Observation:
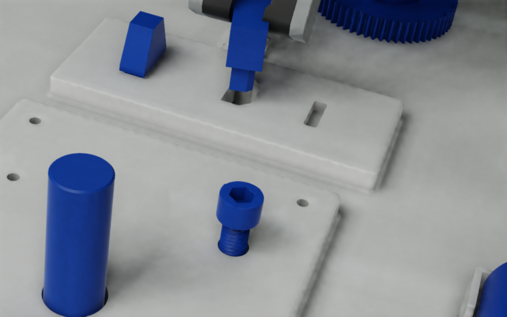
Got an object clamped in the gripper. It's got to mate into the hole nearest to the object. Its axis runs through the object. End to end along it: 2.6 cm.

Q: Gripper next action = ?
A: Move the object 1.5 mm further from the camera. Then slide it straight in.
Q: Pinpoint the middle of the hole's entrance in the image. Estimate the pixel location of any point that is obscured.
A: (241, 90)
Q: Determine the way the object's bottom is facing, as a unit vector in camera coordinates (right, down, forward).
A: [-0.13, 0.79, 0.60]
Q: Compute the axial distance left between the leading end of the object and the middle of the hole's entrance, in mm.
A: 5.8 mm
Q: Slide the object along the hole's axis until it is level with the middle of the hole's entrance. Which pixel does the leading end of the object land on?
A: (240, 92)
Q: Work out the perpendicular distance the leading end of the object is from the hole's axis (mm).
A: 1.5 mm
